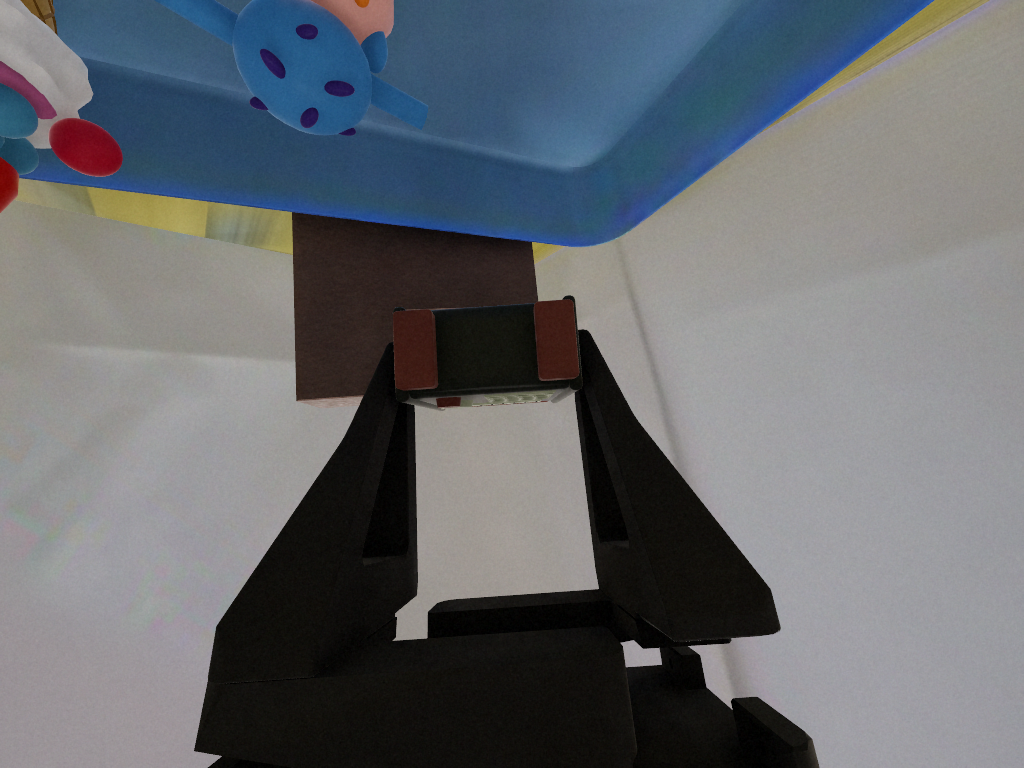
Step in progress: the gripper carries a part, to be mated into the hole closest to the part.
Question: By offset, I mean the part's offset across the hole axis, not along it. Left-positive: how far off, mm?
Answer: -16.7 mm

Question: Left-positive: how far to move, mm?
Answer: 16.7 mm

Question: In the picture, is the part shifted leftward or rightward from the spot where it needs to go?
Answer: It's shifted rightward.

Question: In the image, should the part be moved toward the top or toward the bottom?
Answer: Top

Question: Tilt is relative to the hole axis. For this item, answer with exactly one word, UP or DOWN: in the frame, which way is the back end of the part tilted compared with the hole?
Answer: DOWN

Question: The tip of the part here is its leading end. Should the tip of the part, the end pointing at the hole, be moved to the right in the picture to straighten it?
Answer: No
